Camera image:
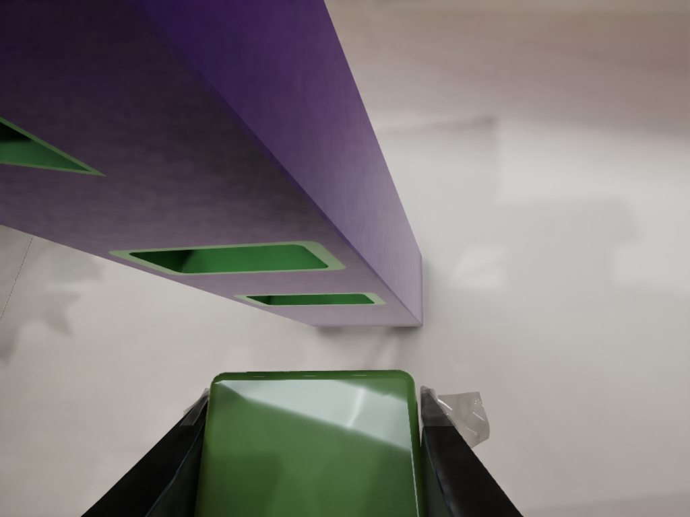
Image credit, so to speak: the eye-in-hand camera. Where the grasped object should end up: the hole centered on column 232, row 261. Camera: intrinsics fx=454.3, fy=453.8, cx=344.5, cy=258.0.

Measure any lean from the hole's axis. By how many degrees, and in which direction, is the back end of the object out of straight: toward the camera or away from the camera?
13°, toward the camera

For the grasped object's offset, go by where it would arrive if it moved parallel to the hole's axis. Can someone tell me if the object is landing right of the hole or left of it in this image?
It's landing right of it.

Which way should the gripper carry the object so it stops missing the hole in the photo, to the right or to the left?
It should carry it to the left.

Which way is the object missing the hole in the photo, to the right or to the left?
It's missing it to the right.

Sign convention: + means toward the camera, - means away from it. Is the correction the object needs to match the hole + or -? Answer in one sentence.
The correction is -.
